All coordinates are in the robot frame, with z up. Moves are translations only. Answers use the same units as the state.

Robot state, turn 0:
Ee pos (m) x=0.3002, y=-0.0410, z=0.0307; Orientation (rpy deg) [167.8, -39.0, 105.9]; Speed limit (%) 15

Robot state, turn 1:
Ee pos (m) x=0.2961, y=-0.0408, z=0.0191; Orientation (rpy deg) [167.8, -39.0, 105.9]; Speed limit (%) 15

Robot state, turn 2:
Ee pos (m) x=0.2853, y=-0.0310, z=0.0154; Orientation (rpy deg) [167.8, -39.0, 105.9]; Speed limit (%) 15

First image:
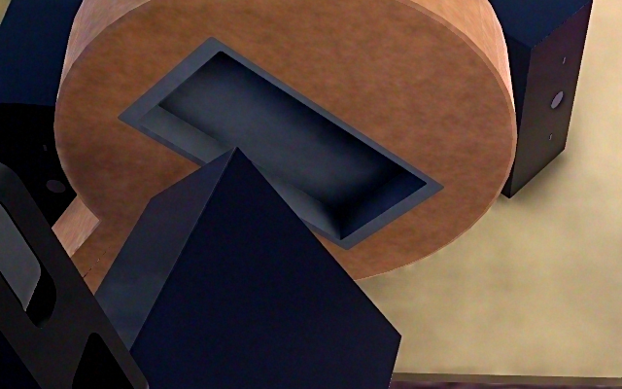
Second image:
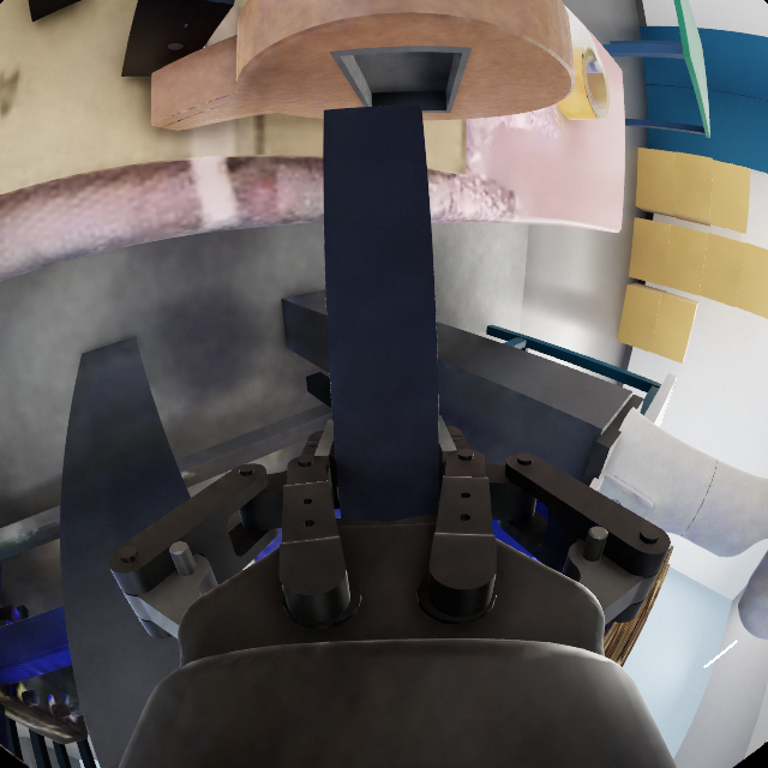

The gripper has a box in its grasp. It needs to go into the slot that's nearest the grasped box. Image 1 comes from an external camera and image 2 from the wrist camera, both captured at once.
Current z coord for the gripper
0.0154
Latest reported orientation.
[167.8, -39.0, 105.9]
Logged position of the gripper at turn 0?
x=0.3002, y=-0.0410, z=0.0307
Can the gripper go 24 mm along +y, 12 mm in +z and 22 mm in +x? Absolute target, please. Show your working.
Now at x=0.2853, y=-0.0310, z=0.0154
Move by x=0.0220, y=0.0240, z=0.0120
x: 0.2853 + 0.0220 = 0.3073
y: -0.0310 + 0.0240 = -0.0070
z: 0.0154 + 0.0120 = 0.0274
Final answer: x=0.3073, y=-0.0070, z=0.0274
